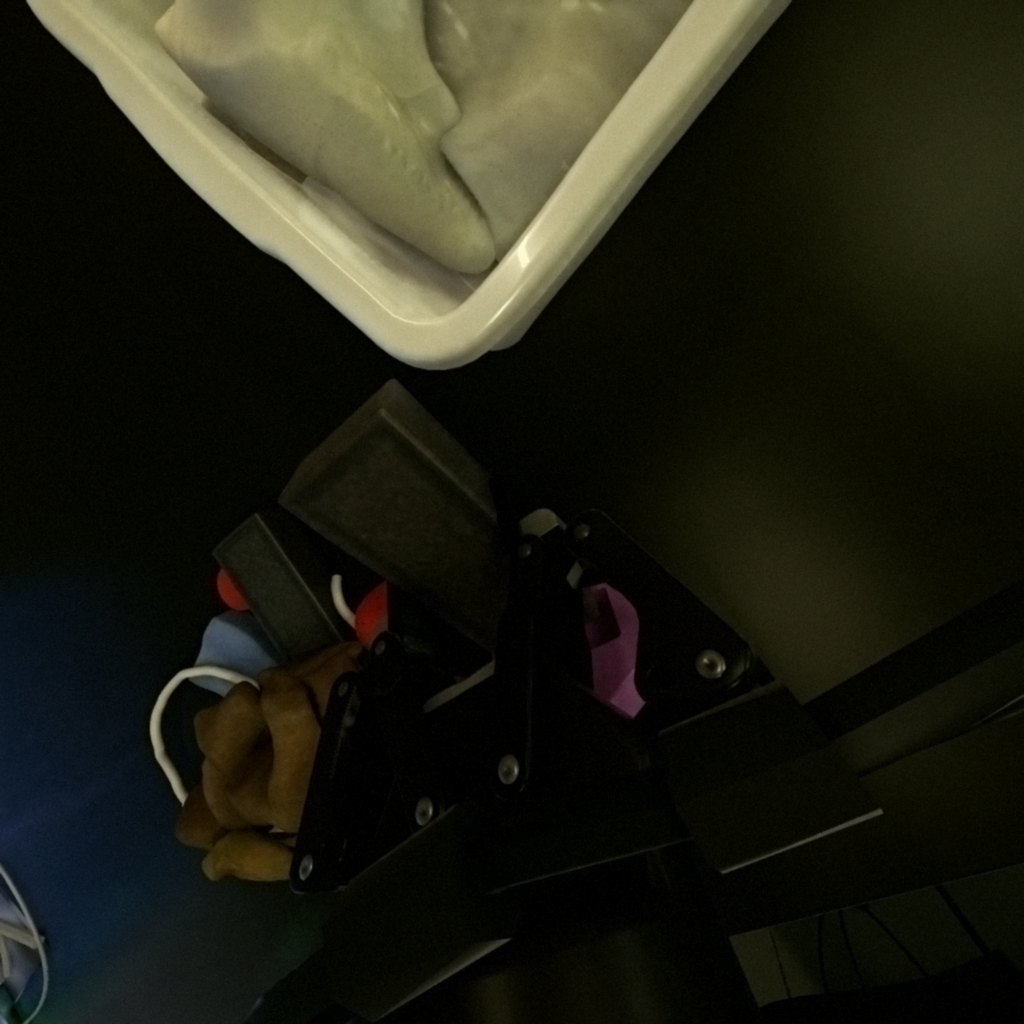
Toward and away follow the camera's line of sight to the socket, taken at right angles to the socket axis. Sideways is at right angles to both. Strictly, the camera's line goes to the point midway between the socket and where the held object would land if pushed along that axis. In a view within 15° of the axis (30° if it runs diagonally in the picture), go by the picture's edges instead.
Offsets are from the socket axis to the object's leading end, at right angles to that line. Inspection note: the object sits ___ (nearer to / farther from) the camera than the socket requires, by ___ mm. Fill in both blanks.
Farther from, 3.0 mm
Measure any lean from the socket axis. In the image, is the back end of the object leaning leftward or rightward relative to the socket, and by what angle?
Leftward, 5.3°
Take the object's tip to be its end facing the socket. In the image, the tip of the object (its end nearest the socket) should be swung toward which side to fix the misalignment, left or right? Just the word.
left
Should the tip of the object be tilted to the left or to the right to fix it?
The tip should be tilted to the left.
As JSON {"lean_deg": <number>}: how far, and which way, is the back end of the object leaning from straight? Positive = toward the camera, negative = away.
{"lean_deg": 2.1}
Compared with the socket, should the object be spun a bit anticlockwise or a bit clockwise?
clockwise
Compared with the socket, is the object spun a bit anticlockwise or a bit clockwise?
anticlockwise
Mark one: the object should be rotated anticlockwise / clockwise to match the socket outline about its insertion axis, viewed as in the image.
clockwise
